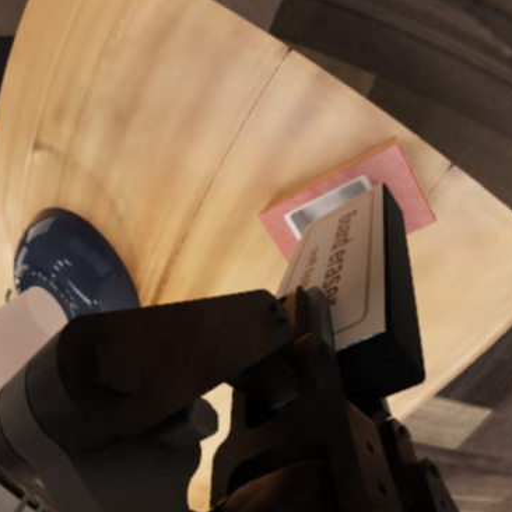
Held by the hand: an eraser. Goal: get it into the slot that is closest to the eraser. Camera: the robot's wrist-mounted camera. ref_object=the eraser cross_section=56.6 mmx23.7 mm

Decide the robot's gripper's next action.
Turn the eraser 4° clockwise, as seen from its rear end. Shift the eraser 14.4 mm to the left and 11.6 mm further from the camera. Then guide it straight in.
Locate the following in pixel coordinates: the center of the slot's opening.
(332, 212)
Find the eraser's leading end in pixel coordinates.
(353, 219)
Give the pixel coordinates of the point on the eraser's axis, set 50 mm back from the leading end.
(346, 258)
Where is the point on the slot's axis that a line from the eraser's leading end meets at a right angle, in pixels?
(326, 229)
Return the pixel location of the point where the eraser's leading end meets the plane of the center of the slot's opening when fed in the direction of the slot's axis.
(356, 203)
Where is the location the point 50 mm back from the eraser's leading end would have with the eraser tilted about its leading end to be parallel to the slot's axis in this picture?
(346, 256)
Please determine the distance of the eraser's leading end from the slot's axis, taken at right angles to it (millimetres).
18.5 mm
